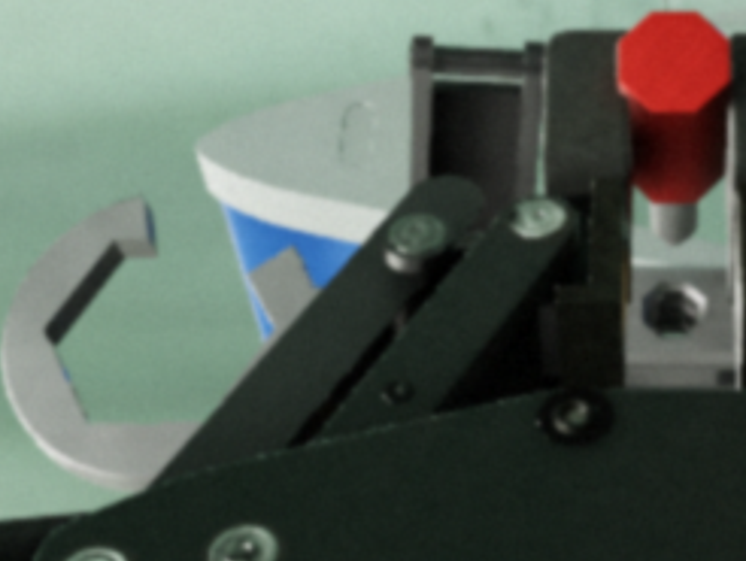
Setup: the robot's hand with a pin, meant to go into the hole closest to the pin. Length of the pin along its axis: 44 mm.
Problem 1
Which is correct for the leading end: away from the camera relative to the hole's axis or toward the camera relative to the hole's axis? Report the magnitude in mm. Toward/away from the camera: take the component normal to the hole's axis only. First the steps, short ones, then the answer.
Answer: Leading end at (674, 235), hole at (673, 310)
Gap along the axis ≈ 8.6 mm
Pushed straight in, it lands at (673, 270)
Its miss has a component of 40.0 px away from the camera
Scale that way ≈ 8.12 px/mm
Offset = 40.0 / 8.12 = 4.9 mm
Answer: away, 4.9 mm
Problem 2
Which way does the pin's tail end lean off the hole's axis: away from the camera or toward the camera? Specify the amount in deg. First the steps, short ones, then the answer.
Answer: If it were straight, the pin would be seen about 27° from end-on
It's seen about 21° from end-on
Its tail end leans 27 - 21 = 6° toward the camera, so its leading end points away from the camera
Answer: toward, 6°
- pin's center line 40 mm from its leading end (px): (674, 77)
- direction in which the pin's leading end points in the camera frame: [0.02, 0.39, 0.92]
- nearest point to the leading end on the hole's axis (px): (674, 276)
